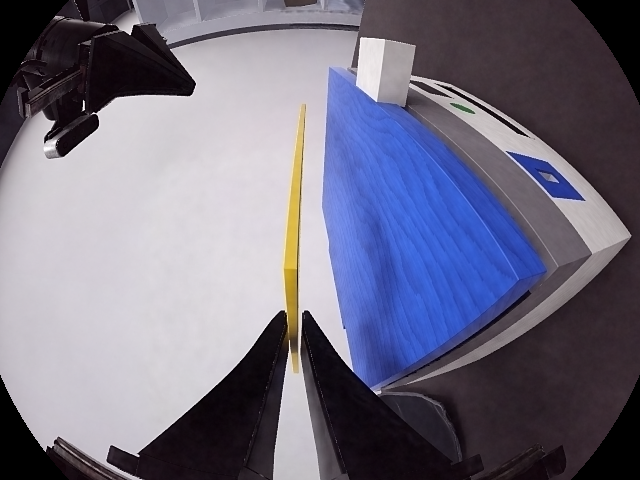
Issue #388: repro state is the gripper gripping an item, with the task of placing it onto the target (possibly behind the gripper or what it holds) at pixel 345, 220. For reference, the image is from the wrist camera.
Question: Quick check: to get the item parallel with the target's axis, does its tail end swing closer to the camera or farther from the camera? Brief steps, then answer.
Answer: If it were straight, the item would be seen about 88° from end-on
It's seen about 90° from end-on
Its tail end leans 90 - 88 = 2° farther from the camera, so its leading end points closer to the camera
So: closer
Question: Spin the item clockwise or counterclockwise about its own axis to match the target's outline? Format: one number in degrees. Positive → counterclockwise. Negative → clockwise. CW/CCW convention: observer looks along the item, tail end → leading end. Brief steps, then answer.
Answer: Across its leading end, its midline runs from [299, 278] to [303, 139]
Matched to the target, that would run from [299, 276] to [303, 141]
So it's rolled about 2° counterclockwise
So: -2
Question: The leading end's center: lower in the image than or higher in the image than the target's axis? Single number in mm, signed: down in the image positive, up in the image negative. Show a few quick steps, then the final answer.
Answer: Leading end at [300, 226], target at [345, 220]
Gap along the axis ≈ 26.8 mm
Pushed straight on, it lands at [346, 223]
Its miss has a component of 2.9 px down in the image
Scale that way ≈ 1.7 px/mm
Offset = 2.9 / 1.7 = 1.7 mm
So: 1.7
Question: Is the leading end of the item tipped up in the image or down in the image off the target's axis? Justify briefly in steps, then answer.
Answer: Leading end at [300, 226]
10 mm back along its center line: [283, 225]
If it were straight, that would be at [283, 227]
The difference has a component of 1.6 px up in the image
At about 1.74 px/mm, that's 1.6 / 1.74 = 0.9 mm
Its tail end leans asin(0.9 / 10) = 5° that way, so its leading end points down in the image
So: down
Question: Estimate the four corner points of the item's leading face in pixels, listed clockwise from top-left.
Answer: [305, 103], [298, 373], [297, 268], [301, 216]
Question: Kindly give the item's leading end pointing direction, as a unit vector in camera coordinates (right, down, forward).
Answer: [1.00, 0.03, 0.08]
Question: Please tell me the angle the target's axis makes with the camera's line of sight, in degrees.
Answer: 77
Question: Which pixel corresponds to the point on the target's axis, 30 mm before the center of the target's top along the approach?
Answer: [294, 223]
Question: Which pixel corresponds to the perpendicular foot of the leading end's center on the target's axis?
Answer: [300, 223]
